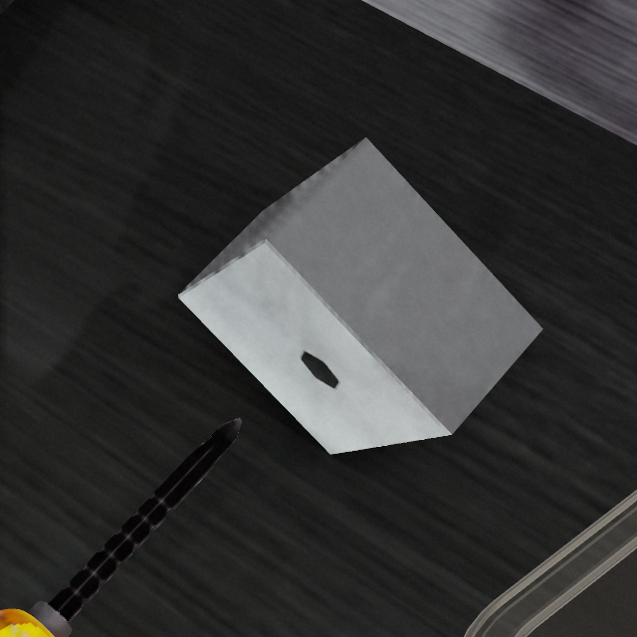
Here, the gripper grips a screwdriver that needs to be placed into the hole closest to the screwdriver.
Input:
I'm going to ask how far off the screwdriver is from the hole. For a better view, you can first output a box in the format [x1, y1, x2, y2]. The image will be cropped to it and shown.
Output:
[90, 240, 420, 570]
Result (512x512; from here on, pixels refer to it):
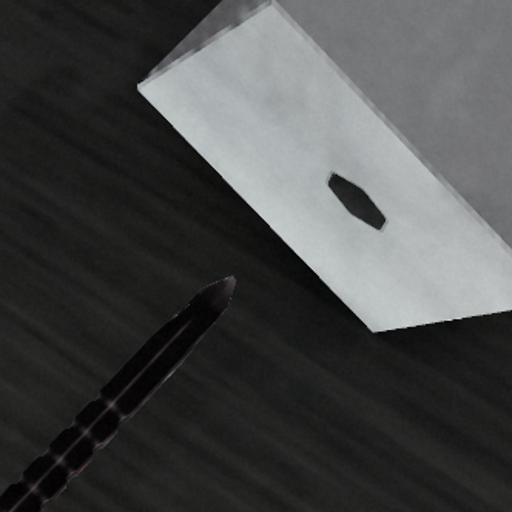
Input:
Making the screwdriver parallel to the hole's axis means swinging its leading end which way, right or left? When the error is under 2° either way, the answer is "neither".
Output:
neither
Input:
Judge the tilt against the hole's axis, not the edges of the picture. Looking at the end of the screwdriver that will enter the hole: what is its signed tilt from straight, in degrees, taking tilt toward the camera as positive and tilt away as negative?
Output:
-3°
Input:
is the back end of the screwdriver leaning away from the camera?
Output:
no
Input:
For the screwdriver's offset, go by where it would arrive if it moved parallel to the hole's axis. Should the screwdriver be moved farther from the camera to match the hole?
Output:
Yes
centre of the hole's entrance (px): (356, 201)
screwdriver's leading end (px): (233, 277)
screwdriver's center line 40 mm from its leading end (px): (36, 488)
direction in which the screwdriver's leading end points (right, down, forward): [0.63, -0.67, 0.40]
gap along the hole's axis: 22.6 mm
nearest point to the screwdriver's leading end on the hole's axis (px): (254, 311)
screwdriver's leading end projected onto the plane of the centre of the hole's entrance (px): (337, 166)
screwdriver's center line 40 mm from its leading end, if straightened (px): (34, 489)
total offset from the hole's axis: 7.9 mm
